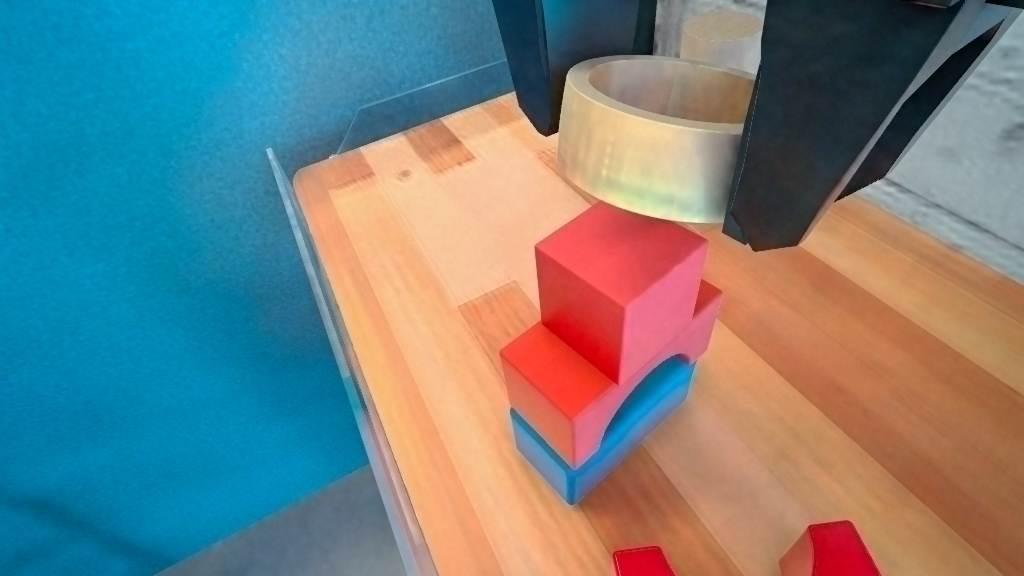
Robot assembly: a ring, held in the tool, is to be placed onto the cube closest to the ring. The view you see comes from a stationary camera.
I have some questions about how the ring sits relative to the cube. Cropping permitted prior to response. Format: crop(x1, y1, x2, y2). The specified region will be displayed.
crop(470, 0, 890, 420)
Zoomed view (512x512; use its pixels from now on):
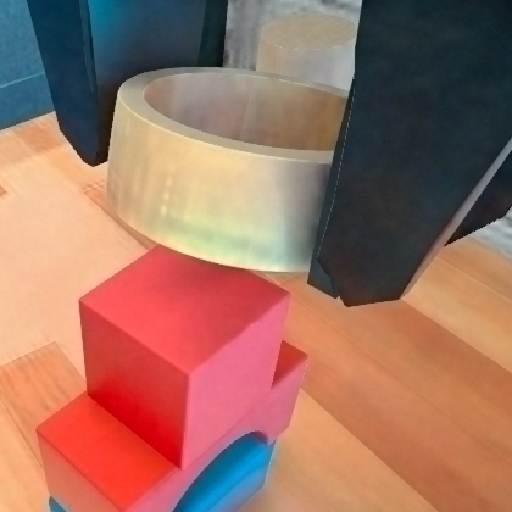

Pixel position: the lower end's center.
(235, 204)

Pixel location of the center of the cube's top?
(182, 294)

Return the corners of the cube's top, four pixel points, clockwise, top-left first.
(75, 297), (176, 229), (295, 290), (189, 375)

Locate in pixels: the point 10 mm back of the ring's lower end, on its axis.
(253, 140)

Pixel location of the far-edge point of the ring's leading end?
(232, 157)

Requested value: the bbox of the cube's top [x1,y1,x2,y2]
[75, 229, 295, 375]

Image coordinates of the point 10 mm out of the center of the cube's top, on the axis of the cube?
(184, 253)

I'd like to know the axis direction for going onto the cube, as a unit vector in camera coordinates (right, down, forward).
[0.12, 0.68, 0.72]

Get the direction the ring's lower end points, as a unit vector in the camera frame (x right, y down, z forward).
[-0.07, 0.78, 0.62]

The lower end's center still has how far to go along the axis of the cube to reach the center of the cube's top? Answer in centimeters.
2.48 cm

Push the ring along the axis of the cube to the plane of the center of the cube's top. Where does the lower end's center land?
(223, 318)

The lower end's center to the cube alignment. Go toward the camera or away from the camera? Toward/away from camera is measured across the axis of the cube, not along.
away

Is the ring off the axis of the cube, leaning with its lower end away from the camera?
no

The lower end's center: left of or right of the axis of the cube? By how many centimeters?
right, 0.78 cm

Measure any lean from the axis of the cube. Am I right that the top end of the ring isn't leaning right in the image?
No

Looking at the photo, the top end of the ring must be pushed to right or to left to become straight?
left
